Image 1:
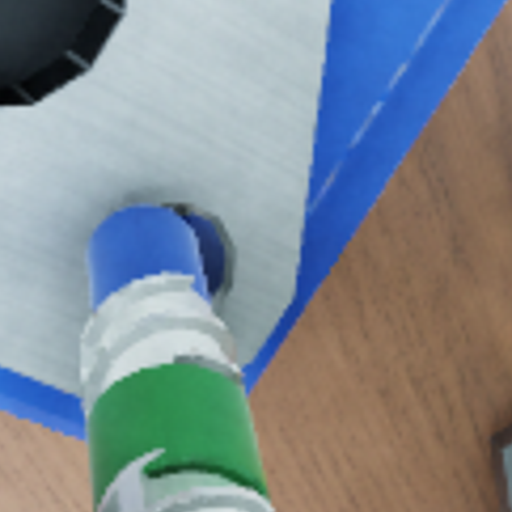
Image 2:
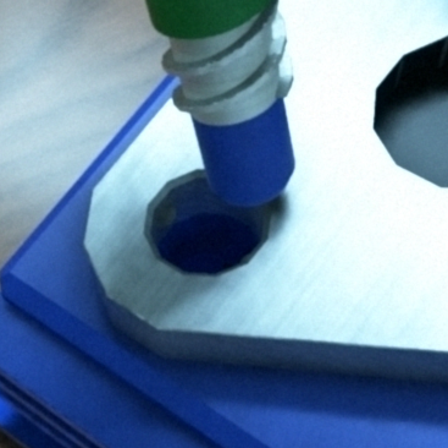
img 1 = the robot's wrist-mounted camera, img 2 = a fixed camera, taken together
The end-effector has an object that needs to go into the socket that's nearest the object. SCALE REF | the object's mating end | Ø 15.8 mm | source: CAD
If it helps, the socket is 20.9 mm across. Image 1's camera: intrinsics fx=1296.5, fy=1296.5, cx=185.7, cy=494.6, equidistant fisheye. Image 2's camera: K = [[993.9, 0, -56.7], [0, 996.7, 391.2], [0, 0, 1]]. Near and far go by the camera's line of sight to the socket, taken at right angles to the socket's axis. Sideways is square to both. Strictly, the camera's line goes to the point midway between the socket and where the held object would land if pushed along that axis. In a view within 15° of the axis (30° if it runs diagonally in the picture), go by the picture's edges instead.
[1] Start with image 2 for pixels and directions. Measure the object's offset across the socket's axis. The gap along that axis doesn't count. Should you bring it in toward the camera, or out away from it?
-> In toward the camera

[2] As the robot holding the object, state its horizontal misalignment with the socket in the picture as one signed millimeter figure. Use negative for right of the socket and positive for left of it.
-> -8.5 mm

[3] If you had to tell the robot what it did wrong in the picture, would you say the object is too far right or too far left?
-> I'd say it's too far right.

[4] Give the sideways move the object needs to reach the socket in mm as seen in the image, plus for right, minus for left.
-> -8.5 mm

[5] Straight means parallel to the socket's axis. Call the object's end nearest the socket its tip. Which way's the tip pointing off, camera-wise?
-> Toward the camera.

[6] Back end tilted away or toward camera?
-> away

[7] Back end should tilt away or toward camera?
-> toward

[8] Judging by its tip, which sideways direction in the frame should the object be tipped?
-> Left
